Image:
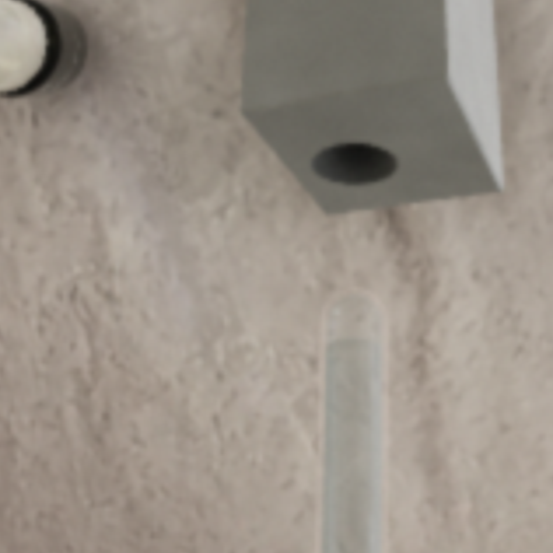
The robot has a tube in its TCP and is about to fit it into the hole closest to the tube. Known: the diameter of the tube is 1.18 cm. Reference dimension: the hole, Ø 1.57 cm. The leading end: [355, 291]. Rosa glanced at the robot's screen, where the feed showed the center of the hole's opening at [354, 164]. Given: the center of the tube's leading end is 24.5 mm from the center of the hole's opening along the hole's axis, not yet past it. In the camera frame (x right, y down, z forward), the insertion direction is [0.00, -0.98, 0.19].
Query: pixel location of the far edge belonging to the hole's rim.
[354, 184]
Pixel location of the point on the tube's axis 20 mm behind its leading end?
[353, 397]
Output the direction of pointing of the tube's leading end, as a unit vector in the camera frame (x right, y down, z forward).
[0.01, -0.97, 0.24]
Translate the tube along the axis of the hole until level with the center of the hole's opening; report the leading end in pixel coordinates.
[355, 170]
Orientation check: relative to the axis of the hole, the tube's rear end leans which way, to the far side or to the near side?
Near side
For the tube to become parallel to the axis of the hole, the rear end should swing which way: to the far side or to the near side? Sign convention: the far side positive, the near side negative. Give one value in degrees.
3
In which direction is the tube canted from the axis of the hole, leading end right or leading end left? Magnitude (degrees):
0°
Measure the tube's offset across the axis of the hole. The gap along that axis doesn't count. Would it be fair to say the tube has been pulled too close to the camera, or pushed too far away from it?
pushed
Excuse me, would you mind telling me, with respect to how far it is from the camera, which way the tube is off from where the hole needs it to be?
Too far from the camera
